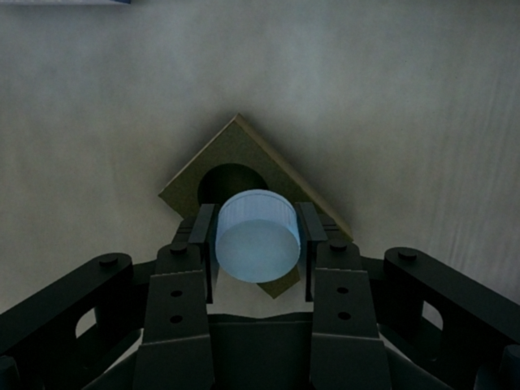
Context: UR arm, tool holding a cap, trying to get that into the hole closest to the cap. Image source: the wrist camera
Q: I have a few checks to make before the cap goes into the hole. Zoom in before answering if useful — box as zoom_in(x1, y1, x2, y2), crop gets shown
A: zoom_in(150, 80, 380, 310)
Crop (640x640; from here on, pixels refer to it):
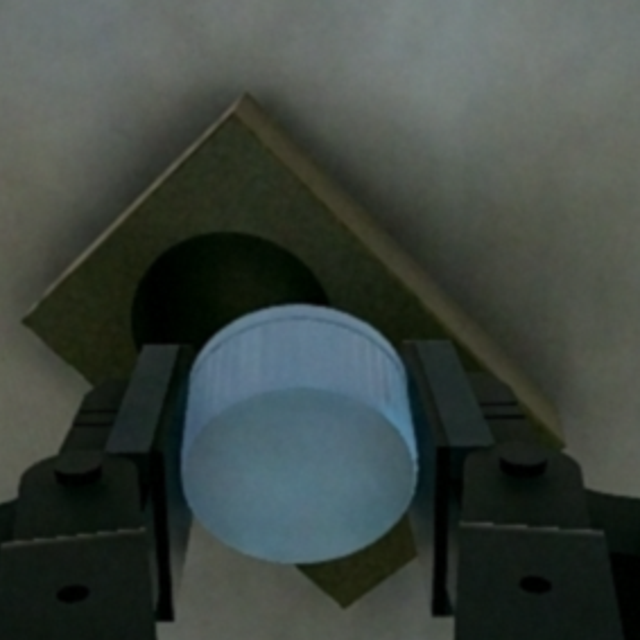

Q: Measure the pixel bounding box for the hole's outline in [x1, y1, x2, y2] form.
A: [131, 231, 334, 418]

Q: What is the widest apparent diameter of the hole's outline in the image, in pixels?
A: 205

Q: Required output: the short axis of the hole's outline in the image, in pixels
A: 183

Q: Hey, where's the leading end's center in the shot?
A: [297, 396]

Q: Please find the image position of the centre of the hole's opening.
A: [231, 328]

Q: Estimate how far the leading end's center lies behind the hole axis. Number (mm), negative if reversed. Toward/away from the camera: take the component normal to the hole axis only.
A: -4

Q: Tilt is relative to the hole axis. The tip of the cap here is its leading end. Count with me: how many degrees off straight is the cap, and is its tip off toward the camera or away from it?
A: 7 degrees, toward the camera.

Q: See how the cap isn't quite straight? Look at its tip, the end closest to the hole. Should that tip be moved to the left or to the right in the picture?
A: Right

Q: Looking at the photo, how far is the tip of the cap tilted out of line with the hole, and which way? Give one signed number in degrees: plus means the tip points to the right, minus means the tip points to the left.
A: -8°

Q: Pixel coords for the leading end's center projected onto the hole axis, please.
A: [206, 395]

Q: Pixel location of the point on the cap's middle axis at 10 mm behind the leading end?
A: [298, 442]

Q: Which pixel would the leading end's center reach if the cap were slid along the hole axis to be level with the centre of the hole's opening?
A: [312, 328]

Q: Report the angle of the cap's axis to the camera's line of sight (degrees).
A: 37

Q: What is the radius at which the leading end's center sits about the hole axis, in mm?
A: 13

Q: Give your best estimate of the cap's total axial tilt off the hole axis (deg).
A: 11
